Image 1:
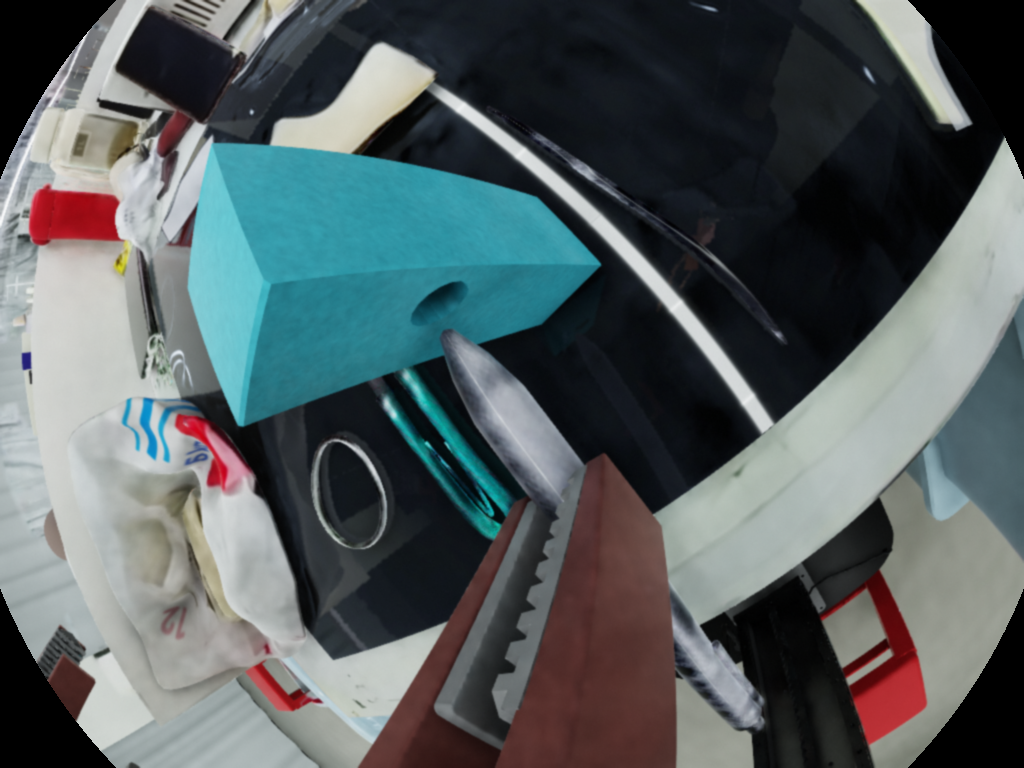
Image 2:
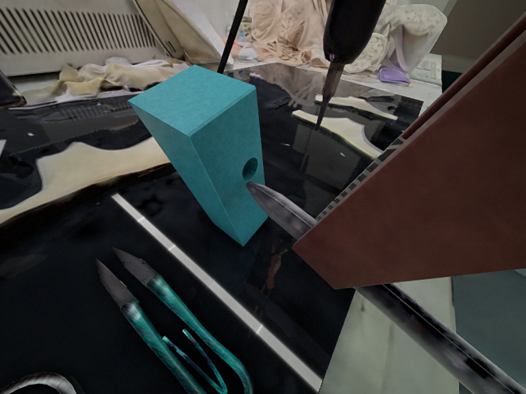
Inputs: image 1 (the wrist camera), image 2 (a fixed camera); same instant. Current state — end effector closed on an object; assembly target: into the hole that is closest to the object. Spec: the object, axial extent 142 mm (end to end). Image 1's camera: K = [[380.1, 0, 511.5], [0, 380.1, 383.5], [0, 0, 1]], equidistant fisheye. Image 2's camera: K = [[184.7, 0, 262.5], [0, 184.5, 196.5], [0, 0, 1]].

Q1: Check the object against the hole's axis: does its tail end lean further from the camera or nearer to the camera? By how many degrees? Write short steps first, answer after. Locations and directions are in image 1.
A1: Leading end at [442, 329]
50 mm back along its center line: [610, 548]
If it were straight, that would be at [621, 559]
The difference has a component of 13.3 px further from the camera
At about 2.06 px/mm, that's 13.3 / 2.06 = 6.5 mm
Its tail end leans asin(6.5 / 50) = 7° that way, so its leading end points nearer to the camera
Final answer: 7° further
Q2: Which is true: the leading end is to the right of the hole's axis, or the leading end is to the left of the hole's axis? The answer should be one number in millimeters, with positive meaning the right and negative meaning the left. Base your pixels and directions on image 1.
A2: -2.2
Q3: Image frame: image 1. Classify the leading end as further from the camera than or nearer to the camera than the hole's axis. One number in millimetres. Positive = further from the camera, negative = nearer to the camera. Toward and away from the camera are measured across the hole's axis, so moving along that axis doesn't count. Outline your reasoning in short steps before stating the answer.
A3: Image 1: leading end at [442, 329], hole at [440, 304]
Image 2: leading end at [246, 182], hole at [250, 169]
Let g be the gap along the axis, d the offset away from image 1's camera, and s the offset to the right in image 1
s ≈ -2.2 mm
In image 1 it looks 3.7 mm out along the axis: 0.92 g + 0.4 d + 0.01 s = 3.7
In image 2 it looks 6.0 mm across the axis (down is positive): 0.93 d - 0.37 s = 6.0
Solving: g = 1.6 mm, d = 5.6 mm
Final answer: 5.6
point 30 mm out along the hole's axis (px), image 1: [557, 456]
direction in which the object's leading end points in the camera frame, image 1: [-0.61, -0.80, 0.00]
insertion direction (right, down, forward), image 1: [-0.61, -0.78, 0.13]
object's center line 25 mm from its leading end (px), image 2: [291, 219]
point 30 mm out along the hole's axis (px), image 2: [310, 203]
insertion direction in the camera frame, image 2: [-0.78, -0.49, 0.37]
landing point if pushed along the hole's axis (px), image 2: [243, 181]
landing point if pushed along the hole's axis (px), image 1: [437, 322]
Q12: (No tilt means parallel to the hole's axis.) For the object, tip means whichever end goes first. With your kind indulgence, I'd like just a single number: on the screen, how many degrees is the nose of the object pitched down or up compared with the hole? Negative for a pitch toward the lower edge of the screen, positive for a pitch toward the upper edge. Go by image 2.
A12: +7°
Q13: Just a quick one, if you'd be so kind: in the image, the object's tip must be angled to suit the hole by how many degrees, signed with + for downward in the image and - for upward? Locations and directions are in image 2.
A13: +7°
